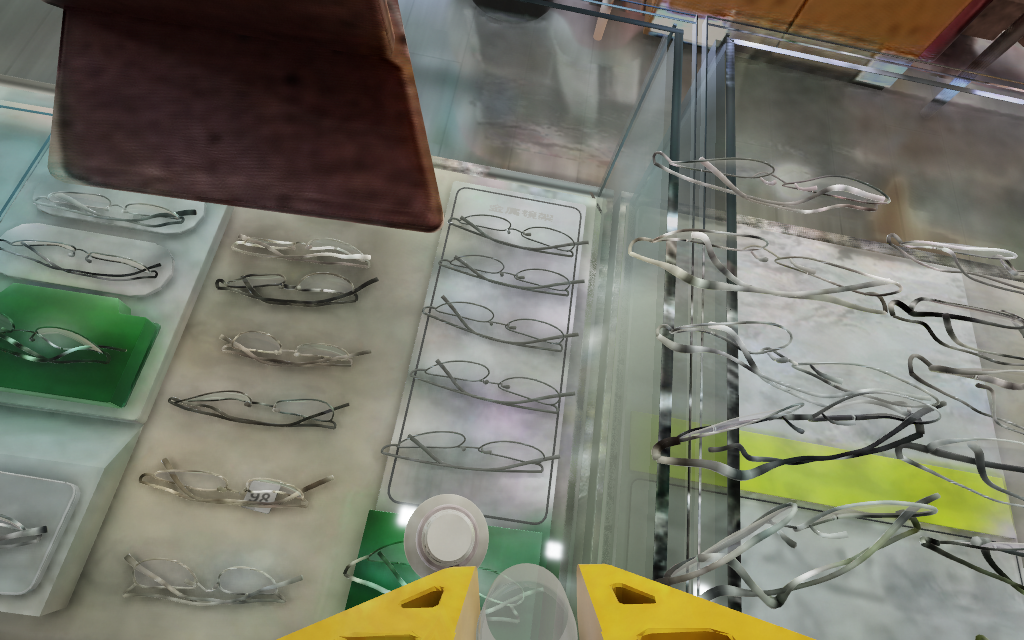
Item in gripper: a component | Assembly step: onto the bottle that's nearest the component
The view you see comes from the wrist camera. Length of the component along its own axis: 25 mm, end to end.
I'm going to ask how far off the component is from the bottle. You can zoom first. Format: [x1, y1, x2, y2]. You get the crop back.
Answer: [380, 390, 630, 640]
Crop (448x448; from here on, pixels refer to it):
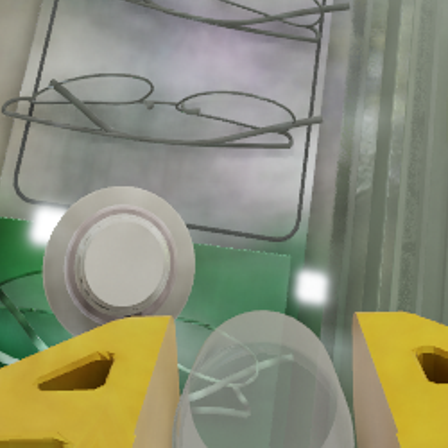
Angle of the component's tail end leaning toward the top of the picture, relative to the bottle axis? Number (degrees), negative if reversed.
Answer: -3
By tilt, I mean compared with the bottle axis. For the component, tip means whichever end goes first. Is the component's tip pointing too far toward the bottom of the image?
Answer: No
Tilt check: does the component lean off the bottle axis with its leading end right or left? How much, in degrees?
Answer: right, 8°
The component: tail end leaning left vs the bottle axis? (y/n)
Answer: yes
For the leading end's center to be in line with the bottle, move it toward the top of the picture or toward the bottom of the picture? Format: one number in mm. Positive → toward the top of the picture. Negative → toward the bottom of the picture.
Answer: +14
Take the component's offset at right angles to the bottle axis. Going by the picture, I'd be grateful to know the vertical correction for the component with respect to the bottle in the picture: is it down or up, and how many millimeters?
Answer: Up, 14 mm
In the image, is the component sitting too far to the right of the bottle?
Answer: Yes
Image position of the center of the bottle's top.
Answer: (123, 263)
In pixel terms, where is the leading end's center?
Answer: (263, 391)
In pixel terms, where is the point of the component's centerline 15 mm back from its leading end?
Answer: (262, 419)
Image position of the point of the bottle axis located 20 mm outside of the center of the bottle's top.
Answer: (124, 260)
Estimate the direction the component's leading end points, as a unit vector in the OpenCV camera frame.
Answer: [0.03, 0.33, 0.94]
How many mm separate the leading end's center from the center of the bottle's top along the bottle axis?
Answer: Hard to tell from nearly end-on: about 31 to 48 mm. A side view would settle it.
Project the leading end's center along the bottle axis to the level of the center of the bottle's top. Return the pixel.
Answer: (230, 366)
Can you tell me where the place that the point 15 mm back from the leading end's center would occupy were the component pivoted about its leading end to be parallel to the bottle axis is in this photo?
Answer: (284, 408)
